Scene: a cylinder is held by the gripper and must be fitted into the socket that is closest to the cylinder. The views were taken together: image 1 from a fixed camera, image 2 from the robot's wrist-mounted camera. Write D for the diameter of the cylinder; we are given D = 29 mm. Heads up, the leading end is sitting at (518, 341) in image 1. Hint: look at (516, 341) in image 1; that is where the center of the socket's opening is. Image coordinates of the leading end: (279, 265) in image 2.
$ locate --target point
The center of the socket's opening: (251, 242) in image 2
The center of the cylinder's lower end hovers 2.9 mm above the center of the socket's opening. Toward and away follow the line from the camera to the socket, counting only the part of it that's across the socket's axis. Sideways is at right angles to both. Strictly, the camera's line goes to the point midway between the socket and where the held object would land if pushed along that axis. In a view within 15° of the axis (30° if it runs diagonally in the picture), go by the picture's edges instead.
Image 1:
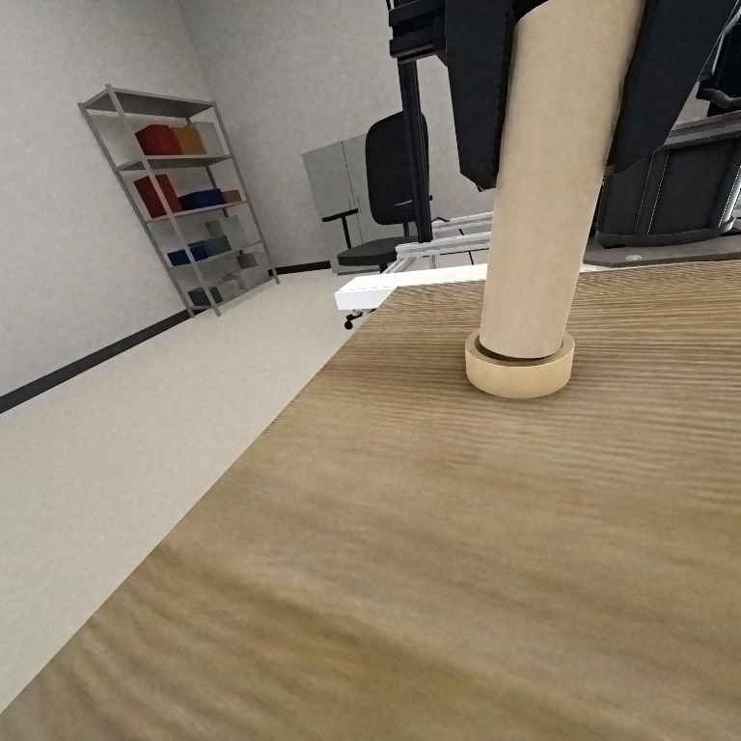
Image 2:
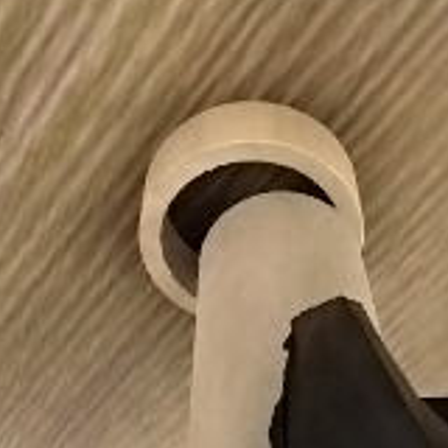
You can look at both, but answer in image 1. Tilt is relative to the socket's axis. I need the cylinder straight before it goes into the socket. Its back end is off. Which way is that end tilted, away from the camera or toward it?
Away from the camera.

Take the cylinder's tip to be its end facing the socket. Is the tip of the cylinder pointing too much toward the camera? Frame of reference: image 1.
Yes

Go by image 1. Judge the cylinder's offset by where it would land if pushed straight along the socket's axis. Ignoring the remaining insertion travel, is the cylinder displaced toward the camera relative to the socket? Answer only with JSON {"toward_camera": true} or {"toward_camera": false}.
{"toward_camera": true}

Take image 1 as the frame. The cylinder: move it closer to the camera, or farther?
Farther

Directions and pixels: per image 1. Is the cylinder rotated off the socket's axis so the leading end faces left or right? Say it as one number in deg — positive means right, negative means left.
-6

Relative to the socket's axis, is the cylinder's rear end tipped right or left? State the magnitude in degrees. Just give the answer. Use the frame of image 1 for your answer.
6° right
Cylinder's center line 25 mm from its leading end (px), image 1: (529, 277)
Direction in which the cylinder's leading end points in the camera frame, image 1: [0.07, 0.87, 0.49]
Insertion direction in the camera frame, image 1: [0.20, 0.84, 0.50]
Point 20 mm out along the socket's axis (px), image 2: (251, 311)
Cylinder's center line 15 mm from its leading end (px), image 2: (283, 308)
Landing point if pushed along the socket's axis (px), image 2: (279, 256)
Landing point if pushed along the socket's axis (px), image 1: (517, 348)
